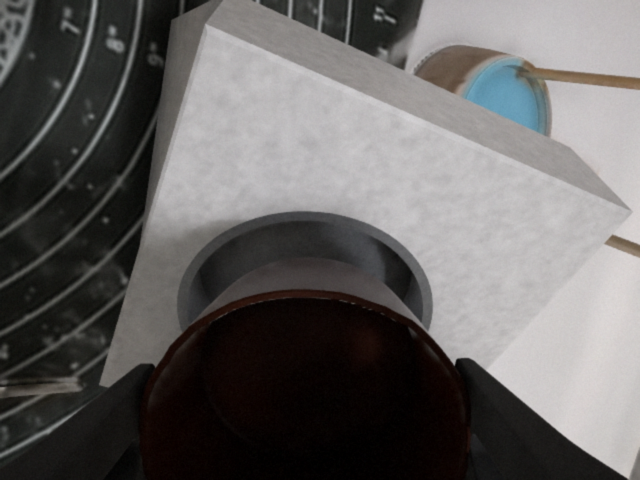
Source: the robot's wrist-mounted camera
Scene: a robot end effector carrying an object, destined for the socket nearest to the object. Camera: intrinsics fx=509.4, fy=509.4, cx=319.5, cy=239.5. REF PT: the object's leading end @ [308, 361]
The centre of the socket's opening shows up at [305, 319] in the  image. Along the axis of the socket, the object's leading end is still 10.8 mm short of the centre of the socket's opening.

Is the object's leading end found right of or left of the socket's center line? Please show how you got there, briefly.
Leading end at [308, 361], socket at [305, 319]
Gap along the axis ≈ 10.8 mm
Pushed straight in, it lands at [309, 330]
Its miss has a component of 3.8 px right
Scale that way ≈ 3.78 px/mm
Offset = 3.8 / 3.78 = 1.0 mm
Answer: right

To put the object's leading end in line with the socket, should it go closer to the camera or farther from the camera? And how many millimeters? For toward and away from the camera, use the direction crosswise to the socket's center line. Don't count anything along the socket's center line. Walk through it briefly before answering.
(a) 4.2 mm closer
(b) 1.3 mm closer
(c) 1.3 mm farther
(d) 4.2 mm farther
Leading end at [308, 361], socket at [305, 319]
Gap along the axis ≈ 10.8 mm
Pushed straight in, it lands at [309, 330]
Its miss has a component of 11.5 px farther from the camera
Scale that way ≈ 2.74 px/mm
Offset = 11.5 / 2.74 = 4.2 mm
Answer: a

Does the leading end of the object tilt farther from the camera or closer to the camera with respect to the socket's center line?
farther
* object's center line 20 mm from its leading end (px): [307, 409]
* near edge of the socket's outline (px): [306, 220]
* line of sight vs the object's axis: 29°
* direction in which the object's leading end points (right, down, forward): [0.00, -0.27, 0.96]
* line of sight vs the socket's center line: 44°
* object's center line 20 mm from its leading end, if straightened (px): [308, 432]
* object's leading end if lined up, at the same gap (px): [304, 350]
